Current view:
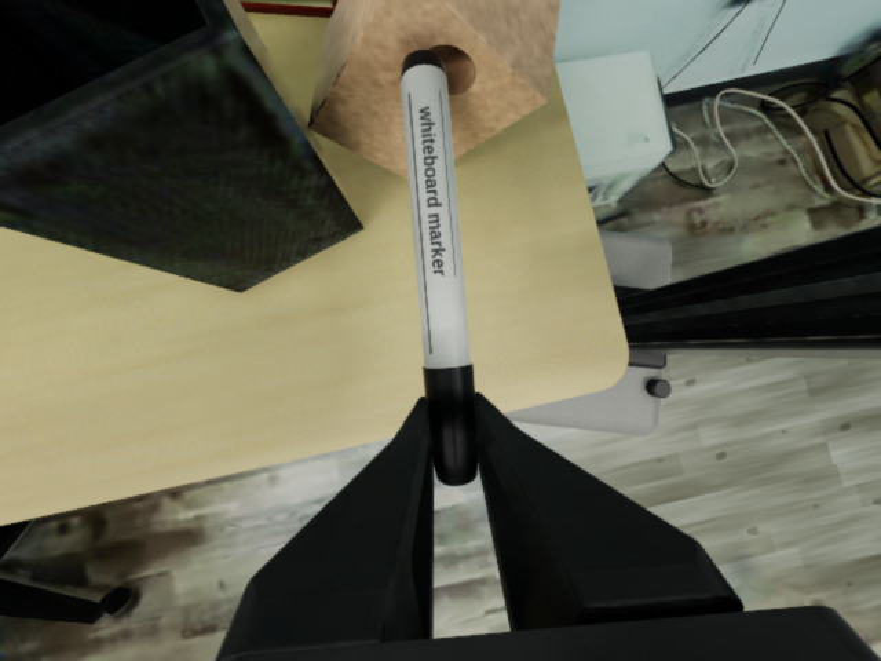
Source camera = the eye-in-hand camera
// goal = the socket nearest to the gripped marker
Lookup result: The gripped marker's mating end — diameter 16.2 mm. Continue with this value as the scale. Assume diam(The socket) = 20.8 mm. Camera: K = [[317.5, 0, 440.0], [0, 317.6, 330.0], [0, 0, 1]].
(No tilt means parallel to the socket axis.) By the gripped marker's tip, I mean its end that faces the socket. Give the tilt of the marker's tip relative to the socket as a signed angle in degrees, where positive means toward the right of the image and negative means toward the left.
-13°
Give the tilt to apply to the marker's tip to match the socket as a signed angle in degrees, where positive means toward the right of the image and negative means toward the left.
+13°
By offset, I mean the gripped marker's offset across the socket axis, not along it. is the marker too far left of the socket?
yes
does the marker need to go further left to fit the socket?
no
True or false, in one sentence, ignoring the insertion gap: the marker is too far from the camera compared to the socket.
False, it is not too far from the camera.
